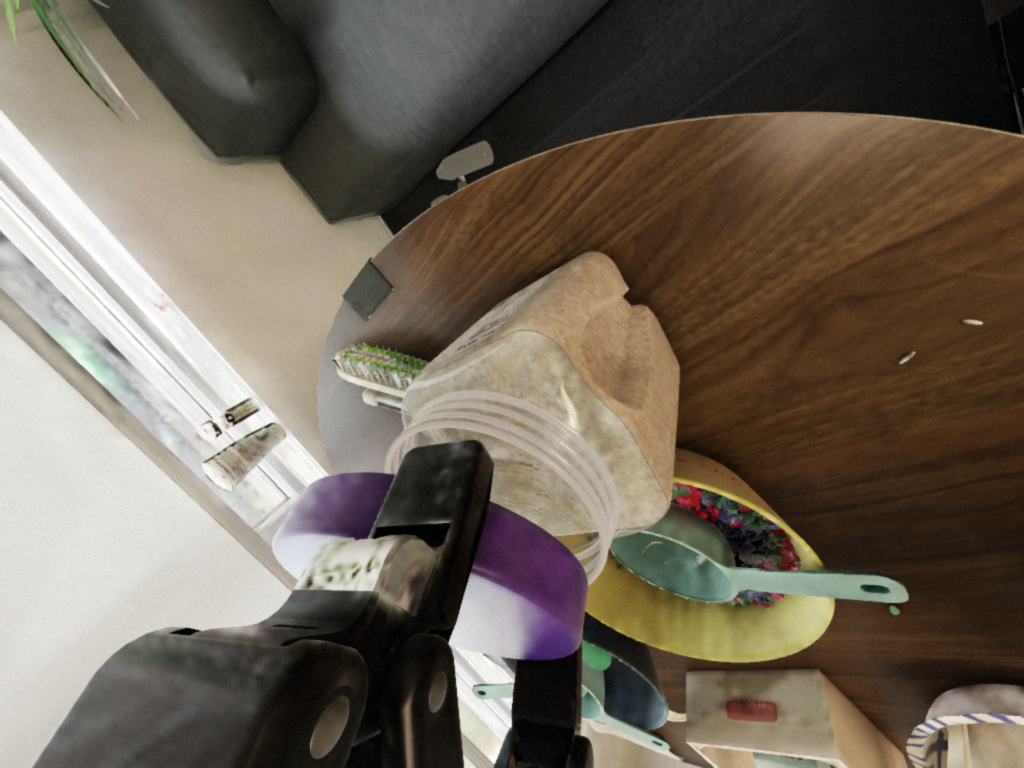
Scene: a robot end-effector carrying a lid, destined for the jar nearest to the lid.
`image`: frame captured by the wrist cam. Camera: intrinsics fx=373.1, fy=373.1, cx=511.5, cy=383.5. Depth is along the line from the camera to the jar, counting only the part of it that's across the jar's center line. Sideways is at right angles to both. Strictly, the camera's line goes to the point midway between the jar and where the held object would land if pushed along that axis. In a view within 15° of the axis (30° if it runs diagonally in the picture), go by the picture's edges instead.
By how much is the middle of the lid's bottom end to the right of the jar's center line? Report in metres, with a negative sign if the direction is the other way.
-0.007

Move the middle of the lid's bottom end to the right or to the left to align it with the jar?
right

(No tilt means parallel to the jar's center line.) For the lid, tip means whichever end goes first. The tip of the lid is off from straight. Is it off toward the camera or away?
toward

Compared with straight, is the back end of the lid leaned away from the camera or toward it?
Away from the camera

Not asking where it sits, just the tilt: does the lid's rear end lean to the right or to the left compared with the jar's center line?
right

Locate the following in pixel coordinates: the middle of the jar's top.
[484, 521]

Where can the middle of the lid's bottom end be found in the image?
[440, 554]

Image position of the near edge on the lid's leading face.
[476, 493]

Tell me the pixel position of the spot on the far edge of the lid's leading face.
[420, 589]

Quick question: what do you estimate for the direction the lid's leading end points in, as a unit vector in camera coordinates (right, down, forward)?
[0.23, -0.68, 0.70]

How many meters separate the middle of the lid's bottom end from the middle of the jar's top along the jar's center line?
0.018 m

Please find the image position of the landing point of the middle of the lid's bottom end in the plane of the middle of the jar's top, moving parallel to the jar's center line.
[465, 513]

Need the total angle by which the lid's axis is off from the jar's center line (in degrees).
13
